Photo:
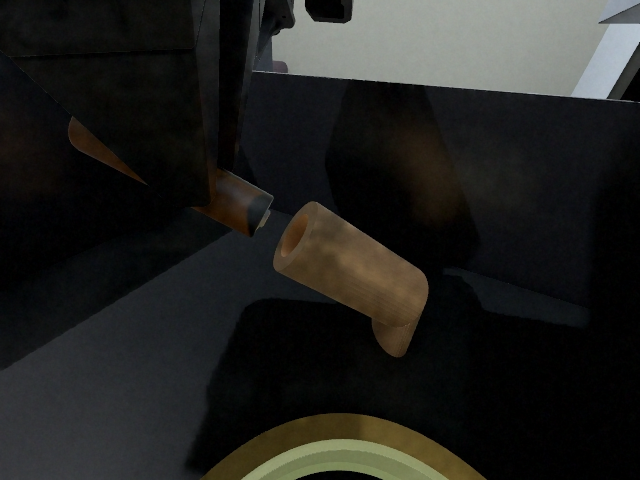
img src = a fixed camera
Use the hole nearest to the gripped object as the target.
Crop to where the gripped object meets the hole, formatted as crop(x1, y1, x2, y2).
crop(200, 150, 340, 290)
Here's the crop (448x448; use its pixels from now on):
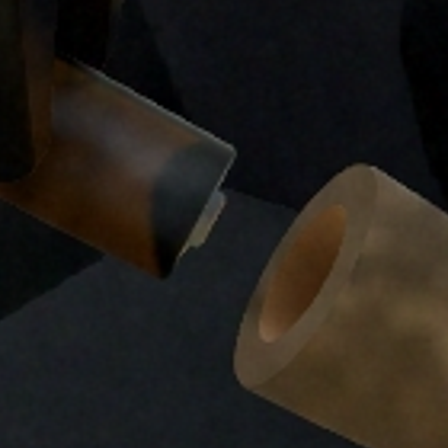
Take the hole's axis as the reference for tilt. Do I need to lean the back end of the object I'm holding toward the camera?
Yes.
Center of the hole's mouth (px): (301, 272)
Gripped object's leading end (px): (213, 222)
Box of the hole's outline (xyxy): [259, 205, 346, 341]
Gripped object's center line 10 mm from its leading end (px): (114, 169)
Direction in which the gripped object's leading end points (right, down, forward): [0.86, 0.47, 0.20]
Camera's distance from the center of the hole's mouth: 8.1 cm
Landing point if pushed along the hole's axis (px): (300, 272)
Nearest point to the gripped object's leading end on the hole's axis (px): (214, 222)
